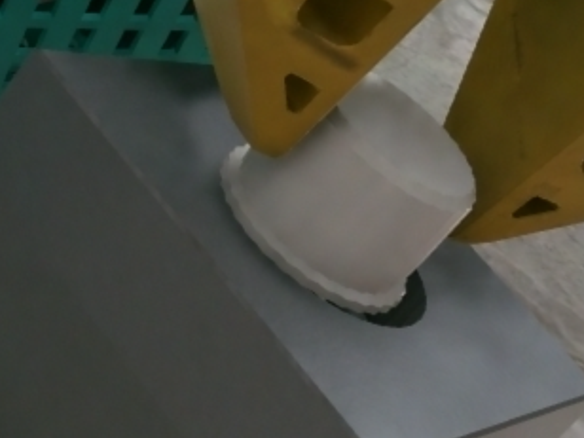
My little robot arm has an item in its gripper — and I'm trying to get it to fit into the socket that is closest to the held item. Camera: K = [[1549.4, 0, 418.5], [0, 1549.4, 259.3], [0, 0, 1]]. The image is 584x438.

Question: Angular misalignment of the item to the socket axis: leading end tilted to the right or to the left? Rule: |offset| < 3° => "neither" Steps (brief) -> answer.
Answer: Leading end at [312, 230]
20 mm back along its center line: [397, 133]
If it were straight, that would be at [394, 131]
The difference has a component of 3.6 px to the right
At about 7.07 px/mm, that's 3.6 / 7.07 = 0.5 mm
Its tail end leans asin(0.5 / 20) = 1° that way, so its leading end points to the left
=> neither

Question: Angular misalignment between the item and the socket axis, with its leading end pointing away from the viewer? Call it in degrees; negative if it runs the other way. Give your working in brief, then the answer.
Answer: If it were straight, the item would be seen about 66° from end-on
It's seen about 65° from end-on
Its tail end leans 66 - 65 = 1° toward the viewer, so its leading end points away from the viewer
=> 1

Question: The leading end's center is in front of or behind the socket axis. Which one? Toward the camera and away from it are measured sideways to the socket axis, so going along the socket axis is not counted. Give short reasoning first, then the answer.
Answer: Leading end at [312, 230], socket at [329, 237]
Gap along the axis ≈ 0.9 mm
Pushed straight in, it lands at [308, 234]
Its miss has a component of 10.9 px toward the viewer
Scale that way ≈ 2.78 px/mm
Offset = 10.9 / 2.78 = 3.9 mm
=> In front

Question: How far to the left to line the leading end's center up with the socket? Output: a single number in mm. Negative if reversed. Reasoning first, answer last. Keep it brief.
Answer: Leading end at [312, 230], socket at [329, 237]
Gap along the axis ≈ 0.9 mm
Pushed straight in, it lands at [308, 234]
Its miss has a component of 18.0 px to the left
Scale that way ≈ 6.76 px/mm
Offset = 18.0 / 6.76 = 2.7 mm
=> -2.7
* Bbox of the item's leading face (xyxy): [219, 150, 400, 314]
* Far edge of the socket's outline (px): [359, 201]
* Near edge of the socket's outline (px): [295, 279]
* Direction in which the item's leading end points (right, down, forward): [-0.63, 0.68, 0.39]
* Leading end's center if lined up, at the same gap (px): [333, 233]
